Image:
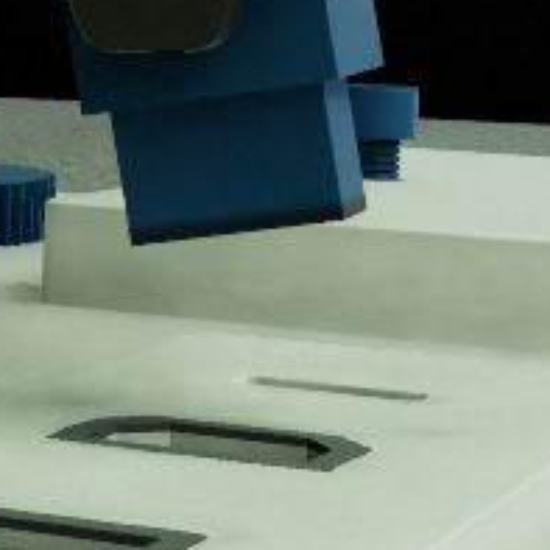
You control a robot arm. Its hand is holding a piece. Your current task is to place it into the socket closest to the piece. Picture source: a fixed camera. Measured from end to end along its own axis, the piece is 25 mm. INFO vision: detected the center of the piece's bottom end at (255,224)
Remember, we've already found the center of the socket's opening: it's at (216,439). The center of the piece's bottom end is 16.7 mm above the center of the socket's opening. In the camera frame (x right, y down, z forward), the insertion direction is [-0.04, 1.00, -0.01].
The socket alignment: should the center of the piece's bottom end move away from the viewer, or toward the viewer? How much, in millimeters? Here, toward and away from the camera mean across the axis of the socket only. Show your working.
Bottom at (255,224), socket at (216,439)
Gap along the axis ≈ 16.7 mm
Pushed straight in, it lands at (247,441)
Its miss has a component of 0.8 px toward the viewer
Scale that way ≈ 2.43 px/mm
Offset = 0.8 / 2.43 = 0.3 mm
Answer: 0.3 mm away
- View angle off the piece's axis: 84°
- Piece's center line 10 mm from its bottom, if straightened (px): (261,95)
